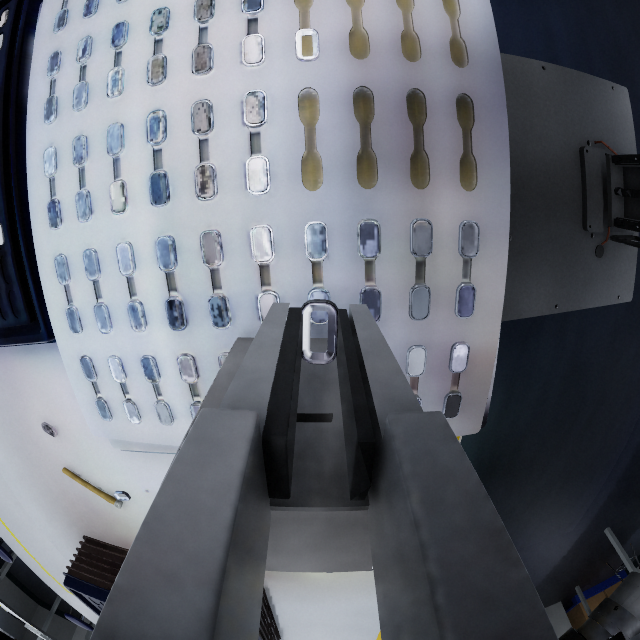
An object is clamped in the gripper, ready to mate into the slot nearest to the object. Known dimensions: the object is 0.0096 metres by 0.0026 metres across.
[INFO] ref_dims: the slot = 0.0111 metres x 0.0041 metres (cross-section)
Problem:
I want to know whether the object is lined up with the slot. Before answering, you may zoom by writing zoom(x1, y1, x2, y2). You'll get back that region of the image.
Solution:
zoom(160, 250, 380, 470)
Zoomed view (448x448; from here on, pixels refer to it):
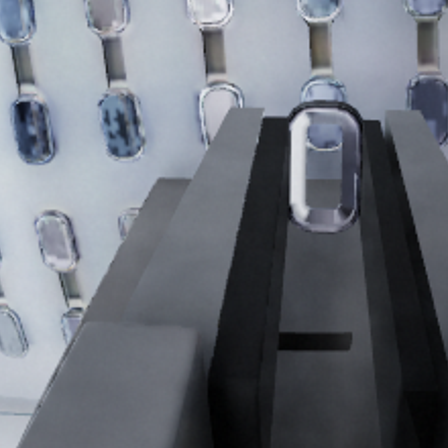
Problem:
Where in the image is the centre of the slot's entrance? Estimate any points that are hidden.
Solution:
[310, 341]
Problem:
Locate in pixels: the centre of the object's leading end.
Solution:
[322, 232]
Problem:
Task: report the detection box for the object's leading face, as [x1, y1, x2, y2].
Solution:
[289, 228, 356, 236]
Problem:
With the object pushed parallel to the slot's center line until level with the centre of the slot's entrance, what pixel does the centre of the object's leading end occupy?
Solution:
[322, 341]
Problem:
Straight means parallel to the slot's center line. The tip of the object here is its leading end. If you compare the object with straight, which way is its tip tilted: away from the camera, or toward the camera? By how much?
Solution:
Toward the camera, 9 degrees
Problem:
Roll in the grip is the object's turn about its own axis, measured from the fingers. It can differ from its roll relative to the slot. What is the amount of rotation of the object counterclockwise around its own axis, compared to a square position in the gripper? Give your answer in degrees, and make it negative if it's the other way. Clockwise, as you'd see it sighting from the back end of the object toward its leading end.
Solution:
-1
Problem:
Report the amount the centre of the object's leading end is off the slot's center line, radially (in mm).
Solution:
1.6 mm
